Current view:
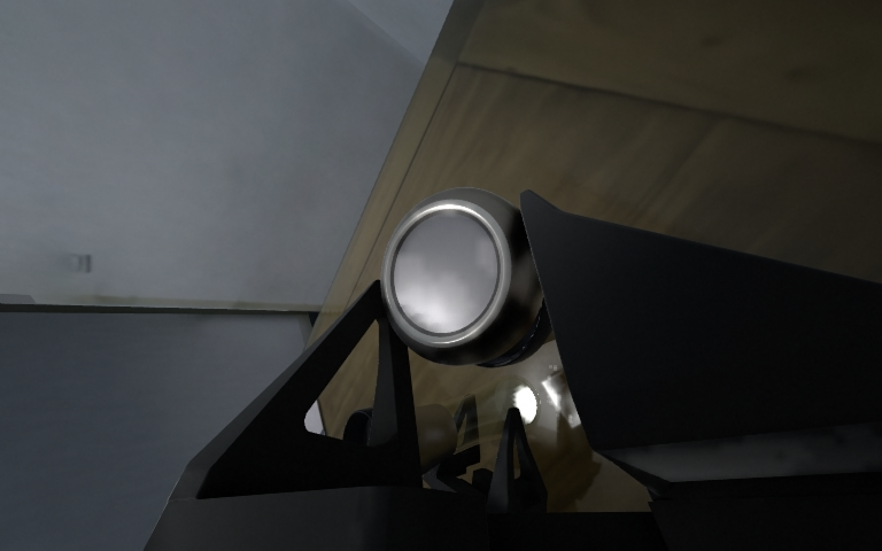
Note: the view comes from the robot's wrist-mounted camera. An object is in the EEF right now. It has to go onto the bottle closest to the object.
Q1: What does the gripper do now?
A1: Tilt the object's rear end 15° further from the camera, pivoting on its leading end. Shift the object 8.0 mm toward the bottom of the picture and 5.9 mm further from the camera. Then push it straight on.
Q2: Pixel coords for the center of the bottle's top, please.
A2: (481, 298)
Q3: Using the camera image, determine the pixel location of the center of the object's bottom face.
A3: (456, 276)
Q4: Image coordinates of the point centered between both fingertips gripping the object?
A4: (448, 253)
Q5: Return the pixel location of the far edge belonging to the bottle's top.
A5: (436, 291)
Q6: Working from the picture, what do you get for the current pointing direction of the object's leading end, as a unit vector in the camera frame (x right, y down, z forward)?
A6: [0.52, 0.12, 0.84]
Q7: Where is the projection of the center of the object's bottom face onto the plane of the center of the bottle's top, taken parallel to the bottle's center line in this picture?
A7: (494, 282)
